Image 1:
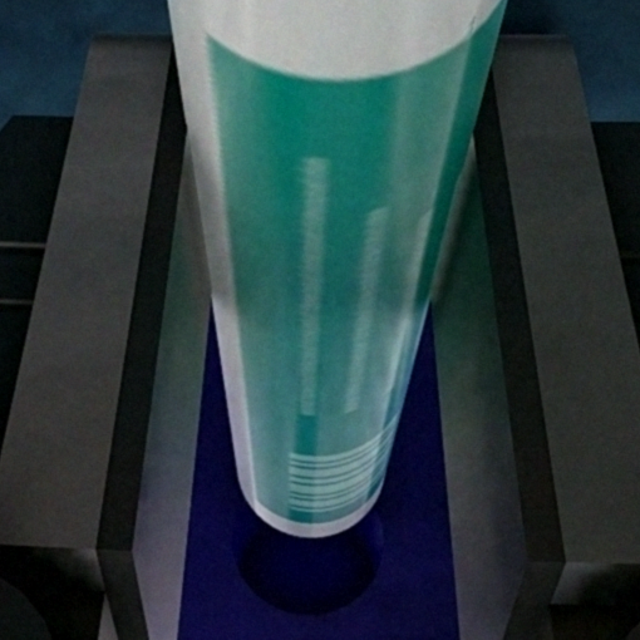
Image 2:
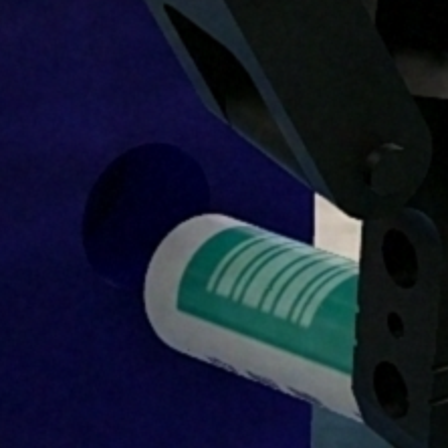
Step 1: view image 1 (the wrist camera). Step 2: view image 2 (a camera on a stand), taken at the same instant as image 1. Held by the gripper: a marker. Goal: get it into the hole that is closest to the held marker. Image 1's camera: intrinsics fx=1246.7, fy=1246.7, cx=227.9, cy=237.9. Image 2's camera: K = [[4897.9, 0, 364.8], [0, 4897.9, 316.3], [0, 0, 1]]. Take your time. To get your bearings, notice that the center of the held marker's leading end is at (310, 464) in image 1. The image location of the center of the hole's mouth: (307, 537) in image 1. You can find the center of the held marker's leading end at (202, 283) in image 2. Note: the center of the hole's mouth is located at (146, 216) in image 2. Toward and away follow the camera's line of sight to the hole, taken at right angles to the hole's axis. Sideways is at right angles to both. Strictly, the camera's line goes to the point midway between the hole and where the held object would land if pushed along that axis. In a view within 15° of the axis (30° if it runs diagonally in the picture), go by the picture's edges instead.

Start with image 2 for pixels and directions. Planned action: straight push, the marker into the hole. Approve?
No. Swing the marker's back end 4° toward the bottom of the picture and 3° to the far side, pivoting on its leading end. Shift the marker 4.2 mm toward the top of the picture and 2.7 mm to the near side. Then push it straight in.
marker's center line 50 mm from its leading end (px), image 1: (319, 298)
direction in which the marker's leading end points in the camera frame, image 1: [0.05, 0.43, 0.90]
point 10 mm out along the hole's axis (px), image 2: (192, 239)
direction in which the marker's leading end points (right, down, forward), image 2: [-0.57, -0.21, 0.80]
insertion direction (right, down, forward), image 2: [-0.58, -0.29, 0.76]
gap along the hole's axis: 12.1 mm
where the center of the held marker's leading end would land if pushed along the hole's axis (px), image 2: (147, 255)
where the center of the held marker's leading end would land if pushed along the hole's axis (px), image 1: (309, 498)
